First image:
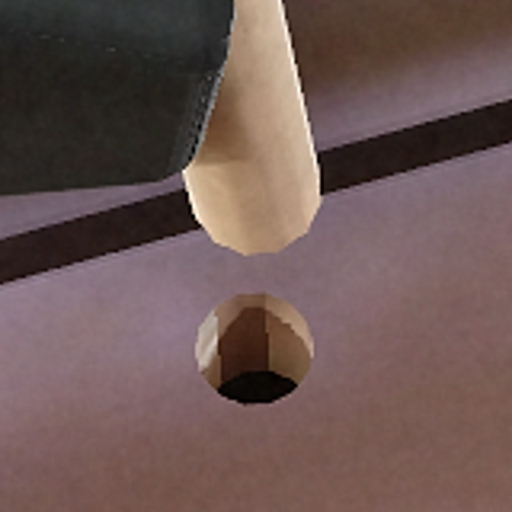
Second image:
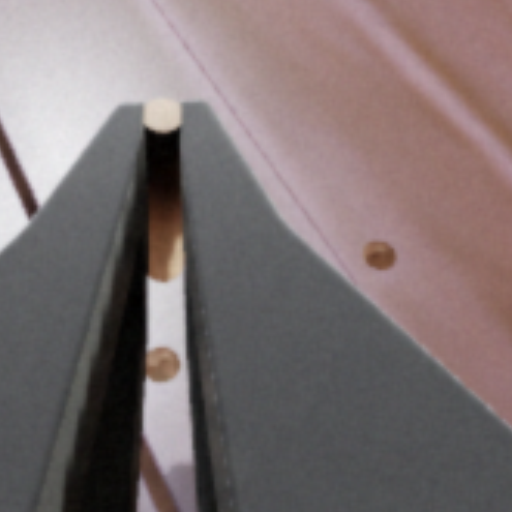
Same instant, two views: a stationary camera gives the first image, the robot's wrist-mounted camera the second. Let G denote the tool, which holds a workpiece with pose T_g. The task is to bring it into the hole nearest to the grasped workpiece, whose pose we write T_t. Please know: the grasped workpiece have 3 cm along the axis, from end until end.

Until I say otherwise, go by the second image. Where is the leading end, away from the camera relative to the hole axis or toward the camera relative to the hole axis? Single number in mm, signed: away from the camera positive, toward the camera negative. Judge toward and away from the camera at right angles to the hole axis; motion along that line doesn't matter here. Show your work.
The second image: leading end at (163, 265), hole at (161, 364)
The first image: leading end at (258, 199), hole at (254, 348)
Let g be the gap along the axis, d the offset away from the second image's camera, and s the offset to the right in the second image
s ≈ -0.2 mm
In the second image it looks 11.6 mm out along the axis: 0.51 g + 0.86 d = 11.6
In the first image it looks 0.6 mm across the axis (right is positive): 0.97 d - 0.25 s = 0.6
Solving: g = 21.8 mm, d = 0.6 mm
So: 0.6

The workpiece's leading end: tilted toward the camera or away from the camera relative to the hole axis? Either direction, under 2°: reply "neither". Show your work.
Leading end at (163, 265)
30 mm back along its center line: (162, 114)
If it were straight, that would be at (168, 100)
The difference has a component of 14.0 px toward the camera
At about 6.6 px/mm, that's 14.0 / 6.6 = 2.1 mm
Its rear end leans asin(2.1 / 30) = 4° that way, so its leading end points away from the camera
So: away

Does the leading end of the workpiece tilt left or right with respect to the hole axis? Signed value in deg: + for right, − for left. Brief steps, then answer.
Leading end at (163, 265)
30 mm back along its center line: (162, 114)
If it were straight, that would be at (168, 100)
The difference has a component of 4.7 px left
At about 8.98 px/mm, that's 4.7 / 8.98 = 0.5 mm
Its rear end leans asin(0.5 / 30) = 1° that way, so its leading end points right
So: 1

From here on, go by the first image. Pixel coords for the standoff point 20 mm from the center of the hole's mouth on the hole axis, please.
(245, 213)

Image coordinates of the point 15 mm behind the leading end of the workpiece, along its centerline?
(227, 74)

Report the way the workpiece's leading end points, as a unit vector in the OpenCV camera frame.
[0.06, 0.25, 0.97]

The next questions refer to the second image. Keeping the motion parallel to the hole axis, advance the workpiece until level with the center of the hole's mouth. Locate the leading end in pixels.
(160, 360)

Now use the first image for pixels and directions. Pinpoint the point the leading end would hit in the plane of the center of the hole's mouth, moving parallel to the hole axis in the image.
(266, 347)
